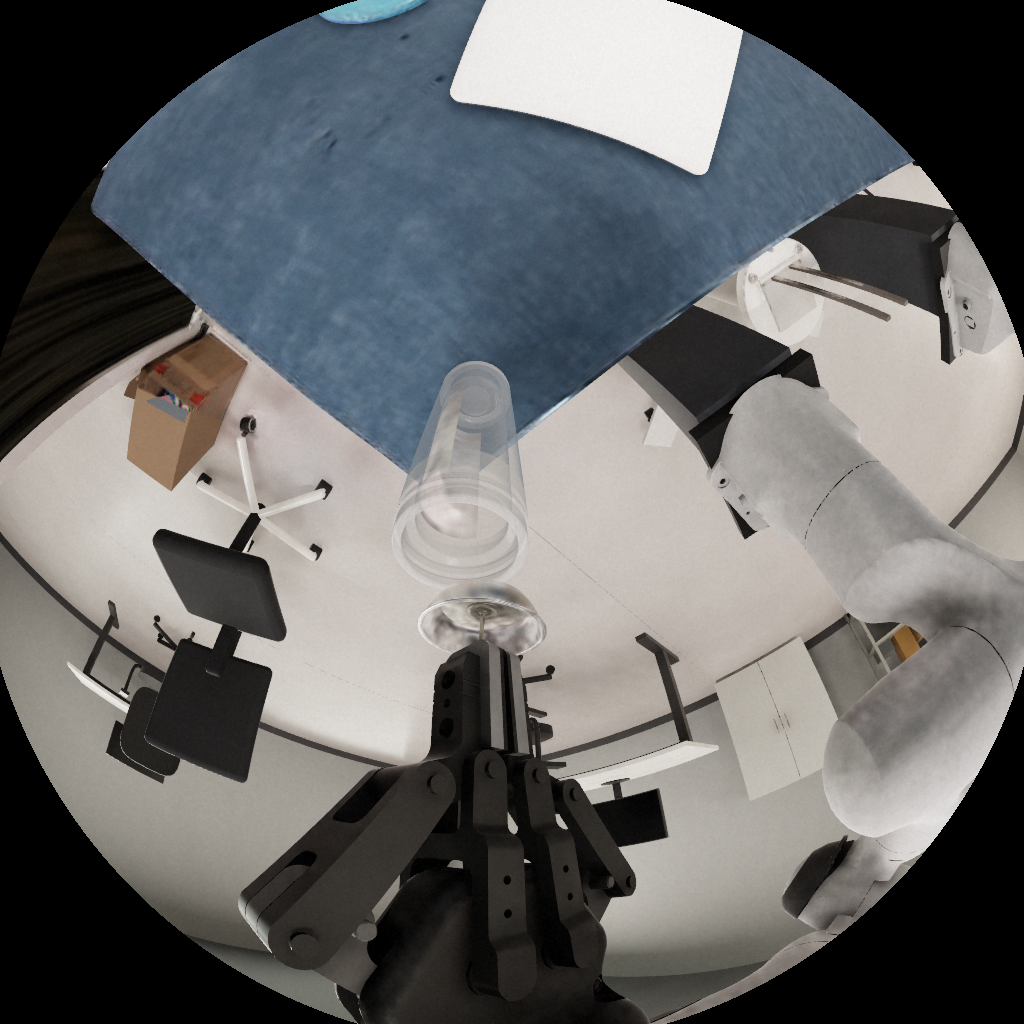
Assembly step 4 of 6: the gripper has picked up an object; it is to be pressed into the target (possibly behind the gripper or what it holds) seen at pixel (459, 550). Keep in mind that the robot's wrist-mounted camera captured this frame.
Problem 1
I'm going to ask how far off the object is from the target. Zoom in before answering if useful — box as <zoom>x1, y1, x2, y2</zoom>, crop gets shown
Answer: <zoom>320, 410, 650, 740</zoom>
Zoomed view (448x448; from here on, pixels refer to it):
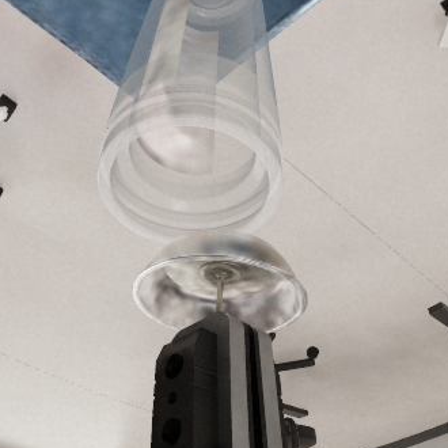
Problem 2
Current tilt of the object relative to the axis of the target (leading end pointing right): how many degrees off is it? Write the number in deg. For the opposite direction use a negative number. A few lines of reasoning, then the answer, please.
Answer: Leading end at (222, 258)
10 mm back along its center line: (220, 288)
If it were straight, that would be at (222, 287)
The difference has a component of 2.3 px left
At about 3.66 px/mm, that's 2.3 / 3.66 = 0.6 mm
Its tail end leans asin(0.6 / 10) = 3° that way, so its leading end points right
Answer: 3
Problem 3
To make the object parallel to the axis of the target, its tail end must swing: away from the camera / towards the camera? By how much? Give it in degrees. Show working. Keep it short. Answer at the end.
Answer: If it were straight, the object would be seen about 54° from end-on
It's seen about 57° from end-on
Its tail end leans 57 - 54 = 3° away from the camera, so its leading end points towards the camera
Answer: towards, 3 degrees
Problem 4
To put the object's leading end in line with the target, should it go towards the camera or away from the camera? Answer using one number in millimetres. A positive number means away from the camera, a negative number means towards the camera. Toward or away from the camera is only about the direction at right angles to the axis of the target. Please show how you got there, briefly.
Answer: Leading end at (222, 258), target at (189, 190)
Gap along the axis ≈ 28.9 mm
Pushed straight in, it lands at (221, 186)
Its miss has a component of 5.4 px towards the camera
Scale that way ≈ 2.14 px/mm
Offset = 5.4 / 2.14 = 2.5 mm
Answer: 2.5
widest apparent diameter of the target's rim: 161 px
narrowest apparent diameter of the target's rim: 112 px
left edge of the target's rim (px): (108, 187)
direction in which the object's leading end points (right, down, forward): [0.01, -0.69, 0.73]
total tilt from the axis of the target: 5 degrees
